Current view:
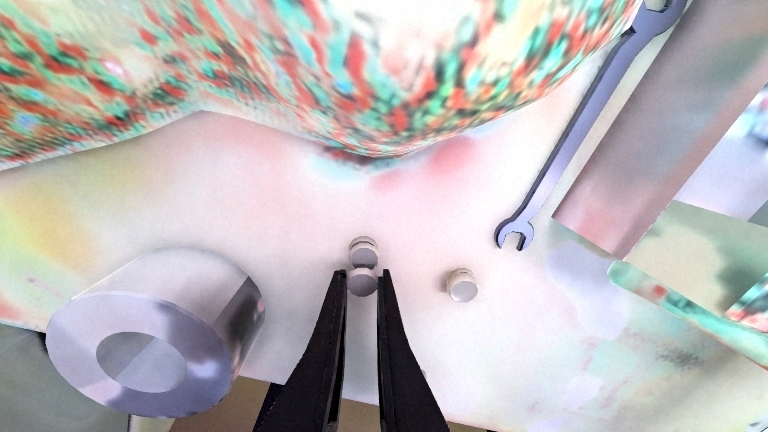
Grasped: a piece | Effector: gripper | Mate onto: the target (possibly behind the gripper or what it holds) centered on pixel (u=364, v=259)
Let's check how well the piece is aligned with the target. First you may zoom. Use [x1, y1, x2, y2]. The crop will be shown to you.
[310, 220, 410, 320]
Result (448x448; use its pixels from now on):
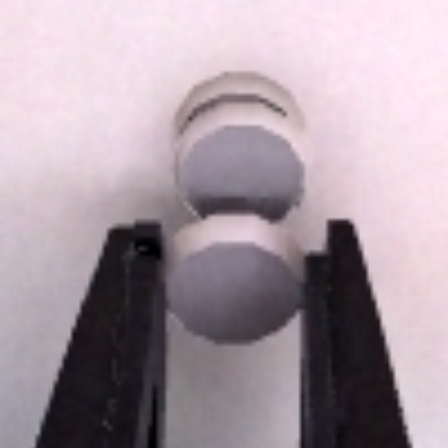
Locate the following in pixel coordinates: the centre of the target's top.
[242, 178]
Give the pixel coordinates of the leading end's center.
[234, 266]
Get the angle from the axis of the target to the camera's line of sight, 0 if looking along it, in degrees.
31°
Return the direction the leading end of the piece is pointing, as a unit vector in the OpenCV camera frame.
[-0.04, -0.46, 0.89]
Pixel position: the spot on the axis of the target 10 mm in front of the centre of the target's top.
[238, 227]
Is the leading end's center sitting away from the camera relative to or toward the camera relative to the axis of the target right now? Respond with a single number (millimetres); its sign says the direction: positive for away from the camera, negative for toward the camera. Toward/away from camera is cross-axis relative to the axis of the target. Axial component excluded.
+6.1
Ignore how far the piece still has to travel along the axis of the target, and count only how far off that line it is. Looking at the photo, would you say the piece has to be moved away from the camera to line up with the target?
No
